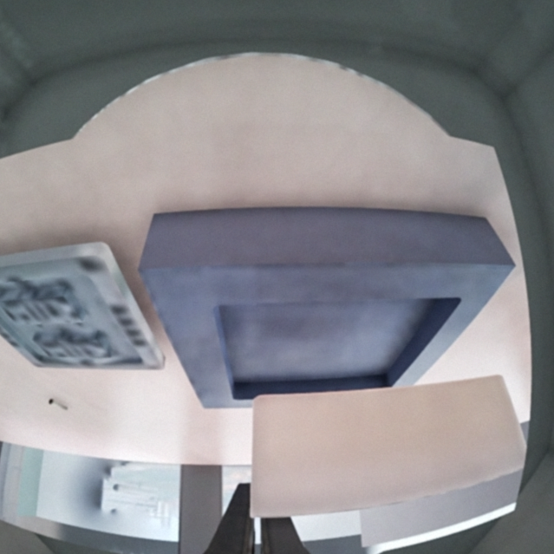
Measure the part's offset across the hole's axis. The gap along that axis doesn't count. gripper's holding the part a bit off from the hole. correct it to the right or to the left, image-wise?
to the left

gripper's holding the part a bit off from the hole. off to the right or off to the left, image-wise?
to the right

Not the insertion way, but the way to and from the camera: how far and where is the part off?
3.8 mm too far from the camera
